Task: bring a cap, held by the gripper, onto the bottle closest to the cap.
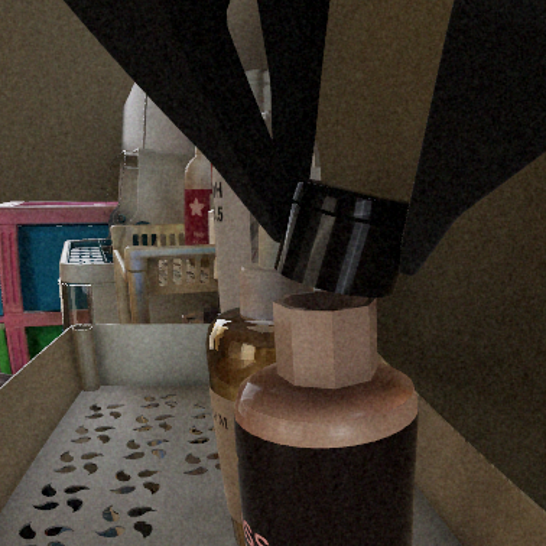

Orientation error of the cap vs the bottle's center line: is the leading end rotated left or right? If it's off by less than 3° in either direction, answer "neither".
left

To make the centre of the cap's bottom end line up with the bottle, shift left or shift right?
left

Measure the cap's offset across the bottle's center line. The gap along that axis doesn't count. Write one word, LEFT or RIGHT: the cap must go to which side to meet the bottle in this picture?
LEFT

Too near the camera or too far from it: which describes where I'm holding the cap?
Too far from it.

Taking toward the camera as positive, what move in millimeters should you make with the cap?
3.4 mm
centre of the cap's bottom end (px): [334, 278]
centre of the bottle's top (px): [324, 299]
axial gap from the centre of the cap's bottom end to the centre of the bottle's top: 3.9 mm
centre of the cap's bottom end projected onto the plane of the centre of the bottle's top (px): [335, 295]
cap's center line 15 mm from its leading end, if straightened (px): [334, 208]
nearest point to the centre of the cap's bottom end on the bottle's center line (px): [324, 281]
